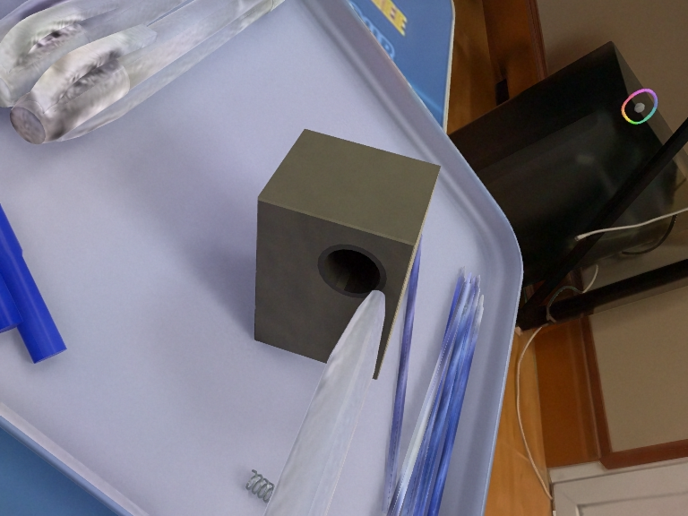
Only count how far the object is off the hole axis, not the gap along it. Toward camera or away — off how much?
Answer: 2.9 mm away from the camera.
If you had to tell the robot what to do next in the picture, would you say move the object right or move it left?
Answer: I'd say move it left.
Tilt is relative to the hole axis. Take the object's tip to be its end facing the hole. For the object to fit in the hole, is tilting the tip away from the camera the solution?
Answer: Yes
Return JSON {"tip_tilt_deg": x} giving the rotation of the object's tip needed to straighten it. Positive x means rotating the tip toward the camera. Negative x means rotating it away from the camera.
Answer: {"tip_tilt_deg": -8}
